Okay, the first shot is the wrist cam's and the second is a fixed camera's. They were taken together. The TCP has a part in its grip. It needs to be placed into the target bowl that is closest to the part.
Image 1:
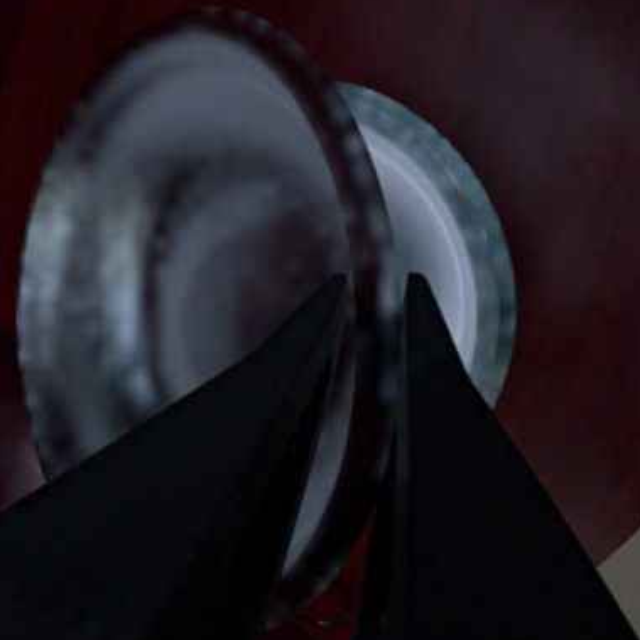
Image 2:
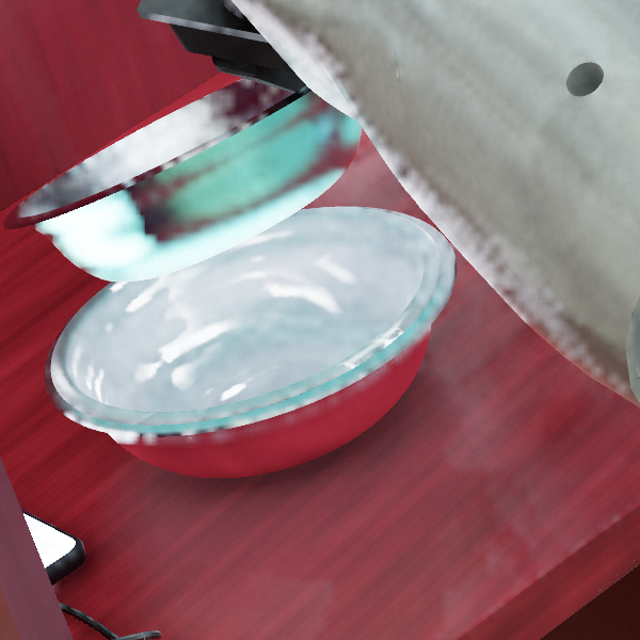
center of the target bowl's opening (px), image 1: [272, 309]
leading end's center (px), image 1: [236, 322]
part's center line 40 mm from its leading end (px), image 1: [133, 324]
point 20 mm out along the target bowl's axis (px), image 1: [246, 319]
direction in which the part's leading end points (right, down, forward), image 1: [0.66, 0.03, 0.75]
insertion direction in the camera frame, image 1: [0.45, -0.15, 0.88]
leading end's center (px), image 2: [235, 226]
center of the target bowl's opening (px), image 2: [242, 307]
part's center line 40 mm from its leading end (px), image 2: [193, 144]
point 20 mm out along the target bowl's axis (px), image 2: [229, 268]
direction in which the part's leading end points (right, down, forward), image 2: [0.44, 0.87, 0.19]
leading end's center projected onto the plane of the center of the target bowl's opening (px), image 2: [260, 302]
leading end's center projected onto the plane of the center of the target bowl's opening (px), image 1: [288, 302]
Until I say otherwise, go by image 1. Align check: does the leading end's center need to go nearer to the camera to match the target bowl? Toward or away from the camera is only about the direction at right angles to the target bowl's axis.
no
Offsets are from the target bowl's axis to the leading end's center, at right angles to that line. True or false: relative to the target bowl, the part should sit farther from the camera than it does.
True
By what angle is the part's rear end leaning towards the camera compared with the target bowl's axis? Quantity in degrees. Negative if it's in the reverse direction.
-10
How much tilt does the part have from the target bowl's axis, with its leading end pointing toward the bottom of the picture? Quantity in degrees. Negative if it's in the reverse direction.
15
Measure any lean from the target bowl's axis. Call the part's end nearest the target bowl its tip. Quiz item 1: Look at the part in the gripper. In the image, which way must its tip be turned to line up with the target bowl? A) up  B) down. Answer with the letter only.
A
